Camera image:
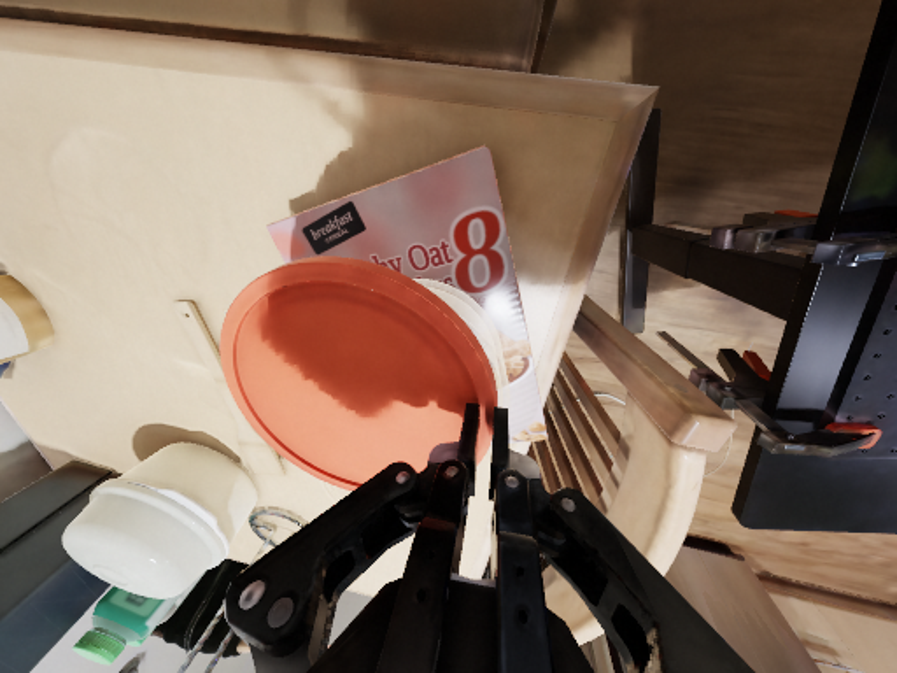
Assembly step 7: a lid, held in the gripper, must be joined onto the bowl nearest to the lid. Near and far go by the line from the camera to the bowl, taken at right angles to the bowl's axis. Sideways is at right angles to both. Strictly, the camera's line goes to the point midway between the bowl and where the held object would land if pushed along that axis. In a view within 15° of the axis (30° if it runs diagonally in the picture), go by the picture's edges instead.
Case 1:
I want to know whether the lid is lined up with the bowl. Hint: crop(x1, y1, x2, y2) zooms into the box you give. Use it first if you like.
crop(150, 130, 570, 550)
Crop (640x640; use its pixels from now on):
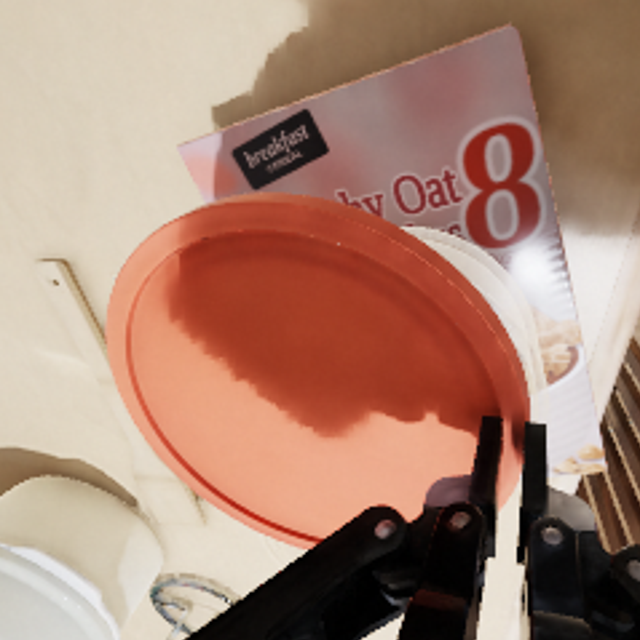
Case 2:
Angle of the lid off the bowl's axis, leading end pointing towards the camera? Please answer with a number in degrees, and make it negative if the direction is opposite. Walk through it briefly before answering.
Leading end at (318, 404)
10 mm back along its center line: (306, 421)
If it were straight, that would be at (307, 421)
The difference has a component of 0.3 px farther from the camera
At about 1.96 px/mm, that's 0.3 / 1.96 = 0.2 mm
Its rear end leans asin(0.2 / 10) = 1° that way, so its leading end points closer to the camera
Answer: +1
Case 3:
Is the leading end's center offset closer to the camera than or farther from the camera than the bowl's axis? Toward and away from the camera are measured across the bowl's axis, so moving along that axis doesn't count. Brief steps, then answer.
Leading end at (318, 404), bowl at (383, 411)
Gap along the axis ≈ 28.2 mm
Pushed straight on, it lands at (346, 364)
Its miss has a component of 24.8 px closer to the camera
Scale that way ≈ 1.71 px/mm
Offset = 24.8 / 1.71 = 14.5 mm
Answer: closer
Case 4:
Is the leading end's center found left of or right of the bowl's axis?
left
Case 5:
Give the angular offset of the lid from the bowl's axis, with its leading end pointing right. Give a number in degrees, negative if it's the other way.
+1
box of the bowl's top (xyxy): [229, 258, 548, 523]
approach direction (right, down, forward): [0.16, -0.45, 0.88]
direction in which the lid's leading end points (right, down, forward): [0.17, -0.45, 0.88]
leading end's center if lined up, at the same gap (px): (362, 456)
